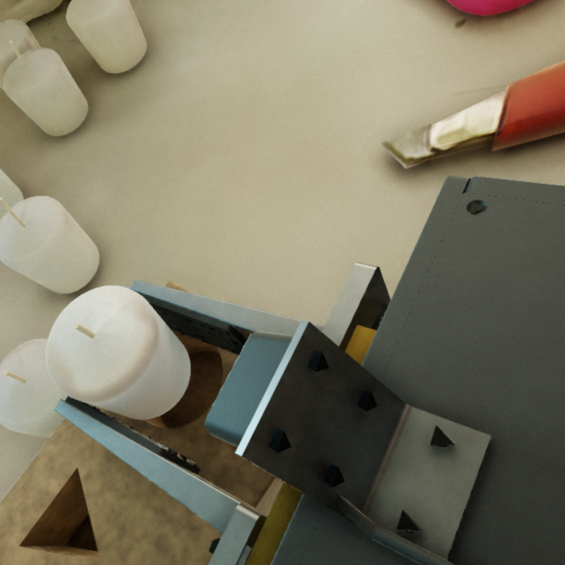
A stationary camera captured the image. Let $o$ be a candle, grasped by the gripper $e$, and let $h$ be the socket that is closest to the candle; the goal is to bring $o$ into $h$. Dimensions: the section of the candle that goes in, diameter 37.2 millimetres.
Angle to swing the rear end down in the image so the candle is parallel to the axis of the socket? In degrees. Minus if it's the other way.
1
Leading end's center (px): x=150, y=375
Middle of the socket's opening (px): x=173, y=375
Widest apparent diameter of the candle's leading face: 91 px
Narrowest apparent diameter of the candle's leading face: 77 px
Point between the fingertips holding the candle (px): x=118, y=357
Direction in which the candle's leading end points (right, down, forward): [0.29, 0.41, 0.86]
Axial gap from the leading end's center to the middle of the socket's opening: 0.6 mm
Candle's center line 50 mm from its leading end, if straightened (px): x=78, y=329
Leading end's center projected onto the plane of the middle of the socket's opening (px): x=150, y=376
